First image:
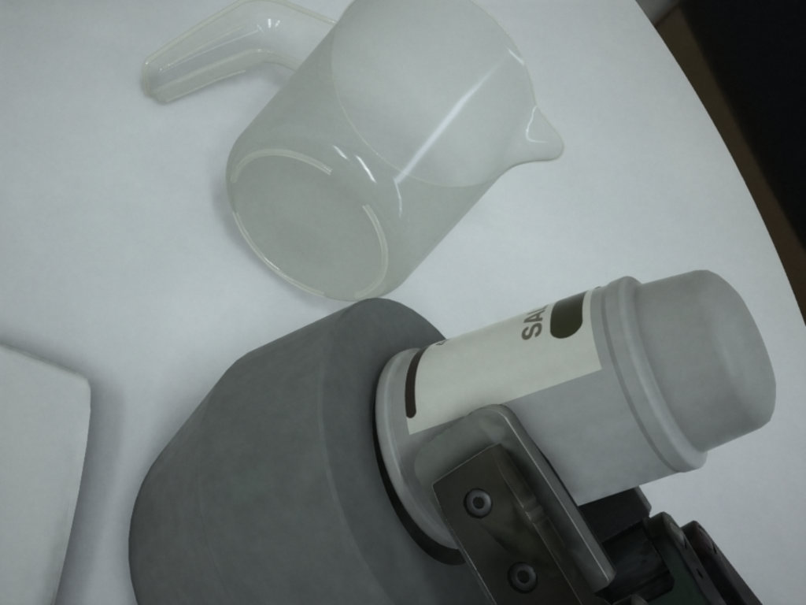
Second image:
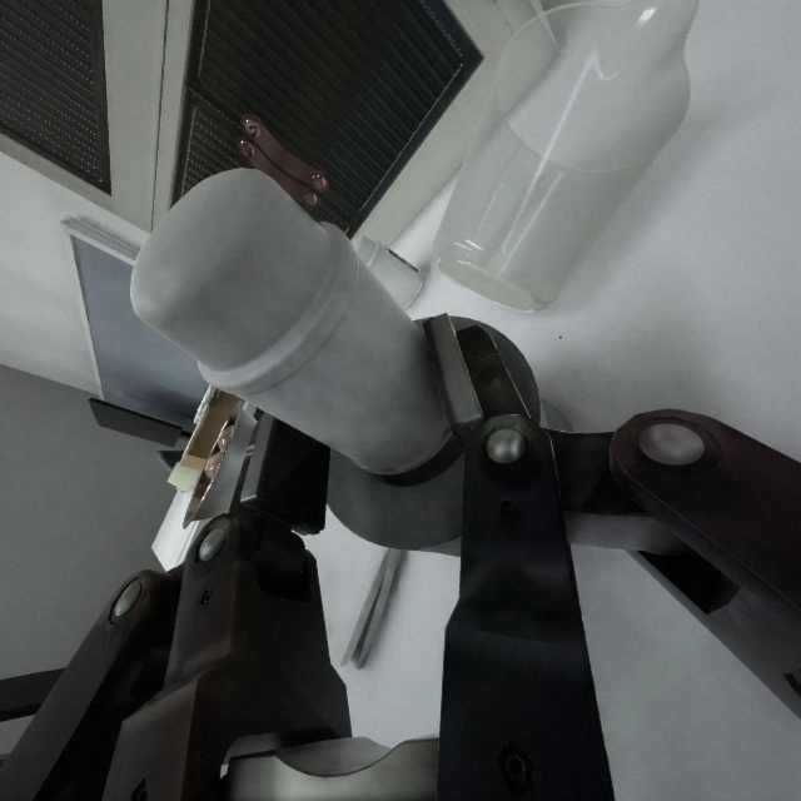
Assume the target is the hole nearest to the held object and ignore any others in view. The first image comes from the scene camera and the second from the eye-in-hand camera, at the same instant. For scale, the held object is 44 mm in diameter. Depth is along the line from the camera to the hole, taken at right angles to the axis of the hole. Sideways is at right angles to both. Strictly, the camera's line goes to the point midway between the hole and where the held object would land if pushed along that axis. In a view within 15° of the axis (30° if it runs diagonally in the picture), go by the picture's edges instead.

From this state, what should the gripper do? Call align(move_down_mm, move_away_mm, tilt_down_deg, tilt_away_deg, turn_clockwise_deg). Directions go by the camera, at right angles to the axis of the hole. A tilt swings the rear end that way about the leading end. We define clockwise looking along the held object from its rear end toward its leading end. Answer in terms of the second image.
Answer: align(-0.3, -3.6, 0, 1, 0)

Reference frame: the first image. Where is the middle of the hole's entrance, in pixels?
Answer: (434, 460)

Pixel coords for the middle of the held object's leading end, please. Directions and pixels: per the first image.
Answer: (432, 447)

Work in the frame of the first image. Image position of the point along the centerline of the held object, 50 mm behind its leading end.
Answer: (650, 377)

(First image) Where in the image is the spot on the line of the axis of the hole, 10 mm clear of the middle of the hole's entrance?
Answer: (472, 448)

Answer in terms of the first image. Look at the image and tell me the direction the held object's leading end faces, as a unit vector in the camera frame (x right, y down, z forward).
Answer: [-0.82, 0.35, 0.46]

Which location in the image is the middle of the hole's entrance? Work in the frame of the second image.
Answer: (407, 414)

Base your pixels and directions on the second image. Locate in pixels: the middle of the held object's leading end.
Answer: (397, 407)

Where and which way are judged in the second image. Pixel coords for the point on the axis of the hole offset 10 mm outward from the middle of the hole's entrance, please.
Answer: (392, 402)

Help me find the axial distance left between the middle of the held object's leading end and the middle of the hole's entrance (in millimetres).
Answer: 2.0 mm

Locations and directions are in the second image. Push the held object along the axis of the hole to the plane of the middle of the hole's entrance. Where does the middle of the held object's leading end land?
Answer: (400, 409)

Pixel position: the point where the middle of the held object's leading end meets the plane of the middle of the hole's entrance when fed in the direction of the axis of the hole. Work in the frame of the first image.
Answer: (425, 450)

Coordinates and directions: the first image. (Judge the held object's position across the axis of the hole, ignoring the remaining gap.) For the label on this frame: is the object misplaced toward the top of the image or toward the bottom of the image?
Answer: Top
